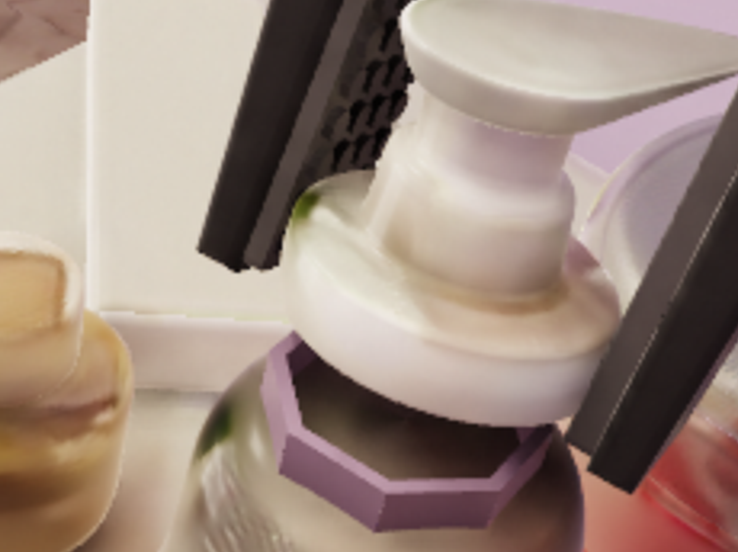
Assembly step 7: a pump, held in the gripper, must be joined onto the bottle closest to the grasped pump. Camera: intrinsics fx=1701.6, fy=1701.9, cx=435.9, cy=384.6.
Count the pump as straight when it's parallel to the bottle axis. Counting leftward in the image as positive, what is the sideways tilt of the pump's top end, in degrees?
-3°

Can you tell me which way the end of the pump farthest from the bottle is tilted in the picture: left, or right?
Right

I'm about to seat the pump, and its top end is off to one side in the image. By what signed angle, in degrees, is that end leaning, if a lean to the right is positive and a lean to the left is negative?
3°

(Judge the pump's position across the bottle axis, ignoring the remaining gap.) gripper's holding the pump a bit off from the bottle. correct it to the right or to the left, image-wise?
to the left

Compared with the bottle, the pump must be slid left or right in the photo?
Left

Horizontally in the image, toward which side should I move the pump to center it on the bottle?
The left.

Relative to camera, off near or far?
Far

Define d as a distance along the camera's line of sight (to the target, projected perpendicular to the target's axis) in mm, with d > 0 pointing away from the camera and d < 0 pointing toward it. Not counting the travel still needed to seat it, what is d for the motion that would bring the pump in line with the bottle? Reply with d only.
-5

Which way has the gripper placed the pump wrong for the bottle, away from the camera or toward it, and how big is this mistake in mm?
Away from the camera, 5 mm.

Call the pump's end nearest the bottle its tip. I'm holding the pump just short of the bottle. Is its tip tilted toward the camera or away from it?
Toward the camera.

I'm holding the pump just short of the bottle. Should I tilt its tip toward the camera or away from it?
Away from the camera.
